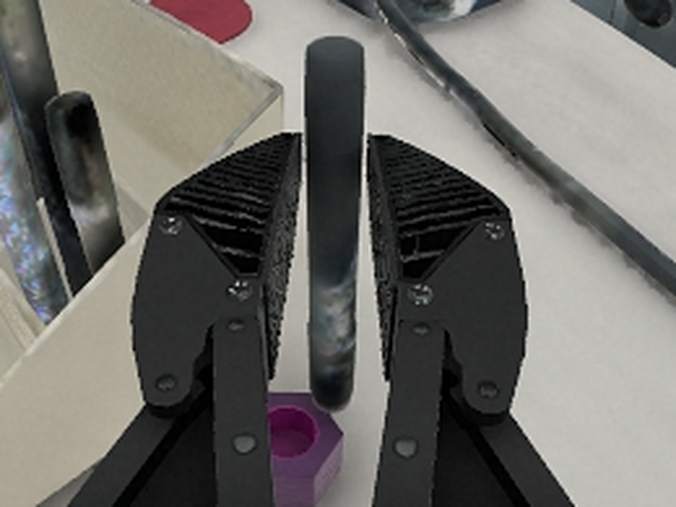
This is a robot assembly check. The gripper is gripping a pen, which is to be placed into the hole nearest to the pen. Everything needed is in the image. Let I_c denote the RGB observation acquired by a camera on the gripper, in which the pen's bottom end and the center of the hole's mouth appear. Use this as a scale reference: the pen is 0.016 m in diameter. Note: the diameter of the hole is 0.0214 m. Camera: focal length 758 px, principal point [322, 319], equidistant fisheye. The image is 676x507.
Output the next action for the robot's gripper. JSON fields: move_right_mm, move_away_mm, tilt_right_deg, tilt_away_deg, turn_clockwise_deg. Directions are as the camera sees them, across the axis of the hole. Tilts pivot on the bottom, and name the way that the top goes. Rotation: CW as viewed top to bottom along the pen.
{"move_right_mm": -16.2, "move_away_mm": -11.7, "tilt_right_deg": 1, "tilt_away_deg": 0, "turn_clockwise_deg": 0}
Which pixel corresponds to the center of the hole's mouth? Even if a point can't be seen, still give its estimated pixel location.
[286, 432]
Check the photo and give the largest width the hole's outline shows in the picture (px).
58 px
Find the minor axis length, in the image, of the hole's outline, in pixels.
50 px
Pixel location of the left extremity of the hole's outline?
[257, 431]
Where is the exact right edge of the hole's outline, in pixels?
[316, 432]
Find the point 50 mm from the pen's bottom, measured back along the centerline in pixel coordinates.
[332, 308]
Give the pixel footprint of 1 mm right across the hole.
2.8
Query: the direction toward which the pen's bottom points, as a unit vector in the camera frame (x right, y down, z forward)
[0.00, 0.64, 0.77]
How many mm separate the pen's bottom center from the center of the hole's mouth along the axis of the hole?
5.0 mm
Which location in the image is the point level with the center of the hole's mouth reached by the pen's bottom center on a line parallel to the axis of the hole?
[331, 405]
